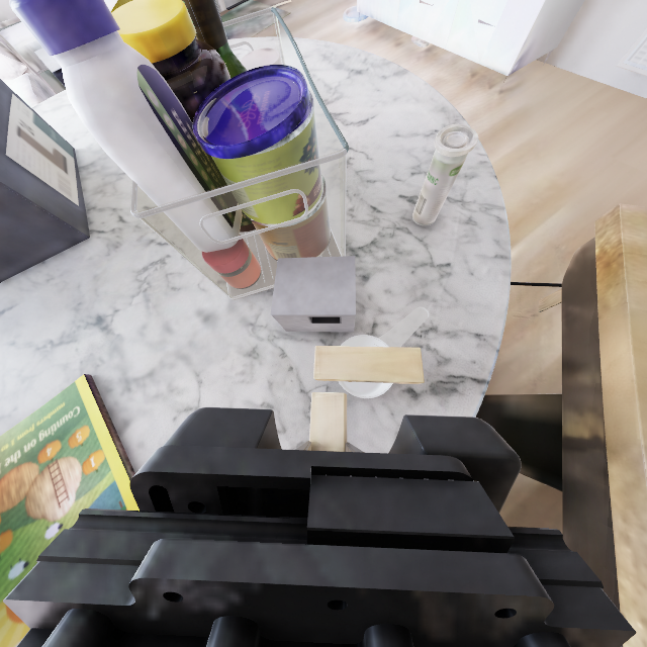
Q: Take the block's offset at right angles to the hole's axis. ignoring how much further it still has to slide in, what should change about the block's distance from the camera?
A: make it farther

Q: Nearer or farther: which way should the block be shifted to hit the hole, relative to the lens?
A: Farther

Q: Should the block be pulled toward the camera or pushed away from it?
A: pushed

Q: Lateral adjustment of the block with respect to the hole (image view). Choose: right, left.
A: Left

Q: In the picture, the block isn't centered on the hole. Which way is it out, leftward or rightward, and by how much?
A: Rightward, 5.7 mm
